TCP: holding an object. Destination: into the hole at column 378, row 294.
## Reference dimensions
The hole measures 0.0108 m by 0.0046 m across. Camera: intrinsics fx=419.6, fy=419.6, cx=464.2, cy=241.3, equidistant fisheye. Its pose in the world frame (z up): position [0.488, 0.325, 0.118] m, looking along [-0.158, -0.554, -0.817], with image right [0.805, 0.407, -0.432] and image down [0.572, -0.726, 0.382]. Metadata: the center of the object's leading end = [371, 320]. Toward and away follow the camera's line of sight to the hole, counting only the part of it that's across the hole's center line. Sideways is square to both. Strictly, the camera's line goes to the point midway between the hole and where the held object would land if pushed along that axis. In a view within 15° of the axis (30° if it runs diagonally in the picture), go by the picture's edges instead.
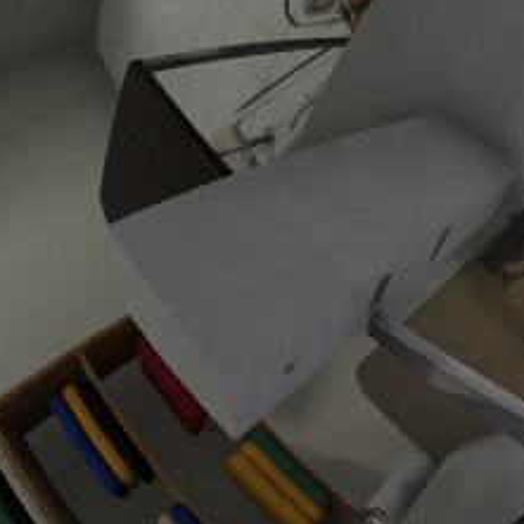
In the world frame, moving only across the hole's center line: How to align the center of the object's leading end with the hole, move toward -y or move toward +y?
+y
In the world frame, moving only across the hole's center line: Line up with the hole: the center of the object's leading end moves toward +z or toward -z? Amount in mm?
2.1 mm +z
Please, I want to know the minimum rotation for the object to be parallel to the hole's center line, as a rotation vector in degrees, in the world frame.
[0, 1, -4]
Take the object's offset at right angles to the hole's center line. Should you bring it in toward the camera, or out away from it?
In toward the camera
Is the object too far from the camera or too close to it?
Too far from the camera, by 8.7 mm.
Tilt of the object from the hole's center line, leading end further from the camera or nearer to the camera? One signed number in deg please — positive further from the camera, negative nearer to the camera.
3.4
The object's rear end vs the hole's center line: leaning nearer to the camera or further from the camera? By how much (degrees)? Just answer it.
3.4° nearer
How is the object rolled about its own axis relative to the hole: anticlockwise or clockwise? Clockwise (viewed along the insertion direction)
Anticlockwise
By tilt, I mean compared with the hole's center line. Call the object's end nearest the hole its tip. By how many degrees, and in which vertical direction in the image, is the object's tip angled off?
1.8° down
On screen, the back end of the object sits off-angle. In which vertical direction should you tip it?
Down
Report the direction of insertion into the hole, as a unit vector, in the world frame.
[-1.00, 0.00, 0.00]
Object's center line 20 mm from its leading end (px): [452, 378]
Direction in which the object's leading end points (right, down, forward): [-0.82, -0.53, 0.21]
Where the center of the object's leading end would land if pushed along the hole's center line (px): [371, 320]
